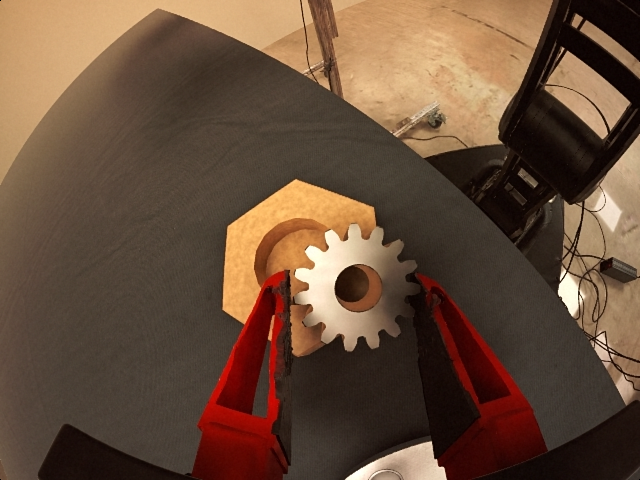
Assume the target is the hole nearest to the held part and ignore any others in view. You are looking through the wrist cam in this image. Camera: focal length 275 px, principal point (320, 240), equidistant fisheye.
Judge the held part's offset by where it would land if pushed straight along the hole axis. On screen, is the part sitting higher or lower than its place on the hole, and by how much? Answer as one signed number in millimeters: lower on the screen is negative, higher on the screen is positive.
-14 mm
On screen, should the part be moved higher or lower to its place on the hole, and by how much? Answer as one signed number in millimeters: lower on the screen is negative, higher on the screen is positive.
+14 mm
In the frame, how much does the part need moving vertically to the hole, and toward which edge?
14 mm, toward the top edge
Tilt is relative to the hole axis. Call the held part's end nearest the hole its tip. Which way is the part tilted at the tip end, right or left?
Left
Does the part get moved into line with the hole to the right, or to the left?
left
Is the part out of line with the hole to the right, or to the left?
right
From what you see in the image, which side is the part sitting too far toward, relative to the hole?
The right
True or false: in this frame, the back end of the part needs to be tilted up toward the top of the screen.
True
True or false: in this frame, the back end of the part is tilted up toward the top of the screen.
False
